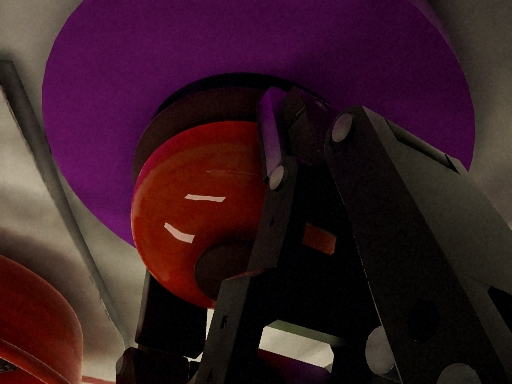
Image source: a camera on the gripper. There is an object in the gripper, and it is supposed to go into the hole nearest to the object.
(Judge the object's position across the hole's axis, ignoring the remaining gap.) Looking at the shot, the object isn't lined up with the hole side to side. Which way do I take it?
Right
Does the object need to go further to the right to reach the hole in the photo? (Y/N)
Y
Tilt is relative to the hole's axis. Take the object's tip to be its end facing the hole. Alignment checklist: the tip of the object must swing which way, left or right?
right
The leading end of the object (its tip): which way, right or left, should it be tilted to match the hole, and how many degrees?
Right, 4°
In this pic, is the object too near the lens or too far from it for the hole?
Too far
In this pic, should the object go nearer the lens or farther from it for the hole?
Nearer
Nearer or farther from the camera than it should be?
farther
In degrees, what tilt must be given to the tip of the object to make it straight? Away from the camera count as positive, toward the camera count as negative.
-8°
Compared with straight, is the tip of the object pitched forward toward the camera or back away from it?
The tip is pitched back away from the camera.
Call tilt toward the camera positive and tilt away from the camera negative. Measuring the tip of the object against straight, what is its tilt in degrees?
-8°
